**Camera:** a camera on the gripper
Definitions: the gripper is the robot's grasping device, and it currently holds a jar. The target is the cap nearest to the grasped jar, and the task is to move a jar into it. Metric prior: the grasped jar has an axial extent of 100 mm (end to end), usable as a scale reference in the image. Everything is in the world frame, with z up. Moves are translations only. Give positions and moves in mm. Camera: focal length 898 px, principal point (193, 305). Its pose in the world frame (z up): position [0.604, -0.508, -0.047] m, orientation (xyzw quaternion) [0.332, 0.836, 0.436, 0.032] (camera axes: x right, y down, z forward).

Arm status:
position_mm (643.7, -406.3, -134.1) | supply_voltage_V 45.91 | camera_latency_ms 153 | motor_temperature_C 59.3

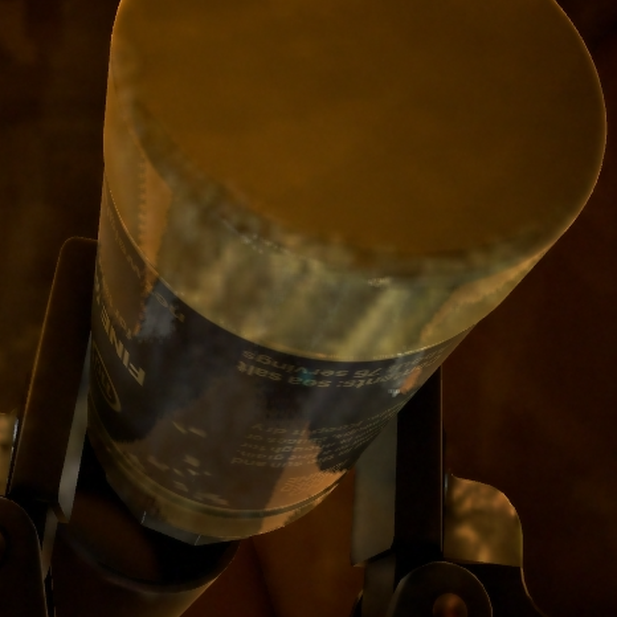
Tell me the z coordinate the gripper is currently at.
-134.1 mm
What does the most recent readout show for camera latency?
153 ms
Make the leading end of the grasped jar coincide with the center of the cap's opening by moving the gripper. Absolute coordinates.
(657.4, -407.9, -132.2)
